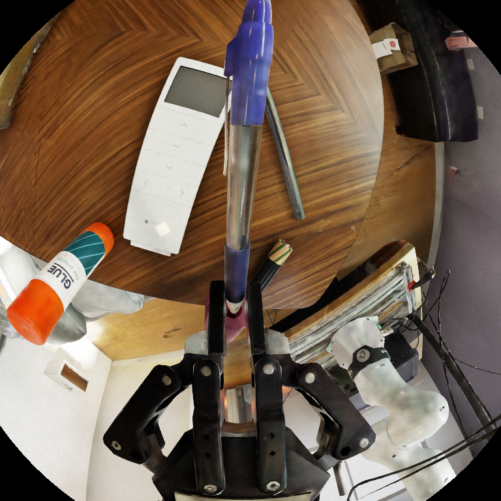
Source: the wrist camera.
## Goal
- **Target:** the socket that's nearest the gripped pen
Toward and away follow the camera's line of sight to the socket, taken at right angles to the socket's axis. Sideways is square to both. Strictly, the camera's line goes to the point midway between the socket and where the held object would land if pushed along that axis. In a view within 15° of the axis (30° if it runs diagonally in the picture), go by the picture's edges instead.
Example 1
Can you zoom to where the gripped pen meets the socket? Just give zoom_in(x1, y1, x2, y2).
zoom_in(180, 250, 280, 350)
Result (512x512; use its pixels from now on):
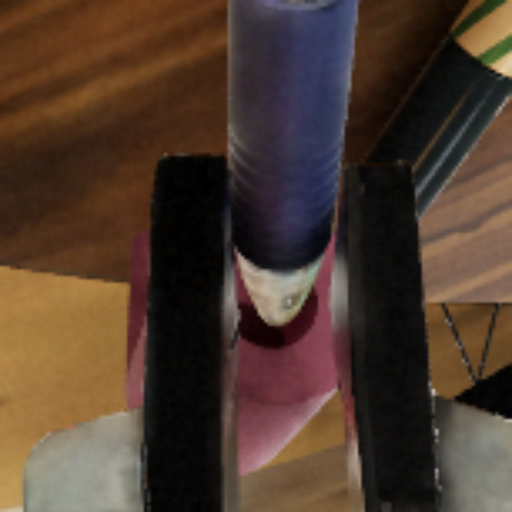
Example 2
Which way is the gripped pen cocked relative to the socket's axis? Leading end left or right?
right
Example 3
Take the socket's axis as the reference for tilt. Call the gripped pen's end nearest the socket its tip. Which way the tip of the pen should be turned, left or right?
It should be turned to the left.
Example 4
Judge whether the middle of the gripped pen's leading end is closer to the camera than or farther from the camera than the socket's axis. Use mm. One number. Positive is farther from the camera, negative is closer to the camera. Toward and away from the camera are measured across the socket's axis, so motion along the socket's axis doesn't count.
-3.0
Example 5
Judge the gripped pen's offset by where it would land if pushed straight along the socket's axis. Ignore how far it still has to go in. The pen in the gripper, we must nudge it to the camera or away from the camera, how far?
Away from the camera, 3.0 mm.
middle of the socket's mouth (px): (270, 300)
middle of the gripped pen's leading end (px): (277, 313)
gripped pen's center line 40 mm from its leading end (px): (287, 101)
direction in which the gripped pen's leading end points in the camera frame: [-0.08, 0.71, 0.70]
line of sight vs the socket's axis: 27°
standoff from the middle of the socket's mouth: 4.0 mm
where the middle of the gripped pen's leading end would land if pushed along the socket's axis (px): (270, 324)
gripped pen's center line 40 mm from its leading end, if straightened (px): (383, 146)
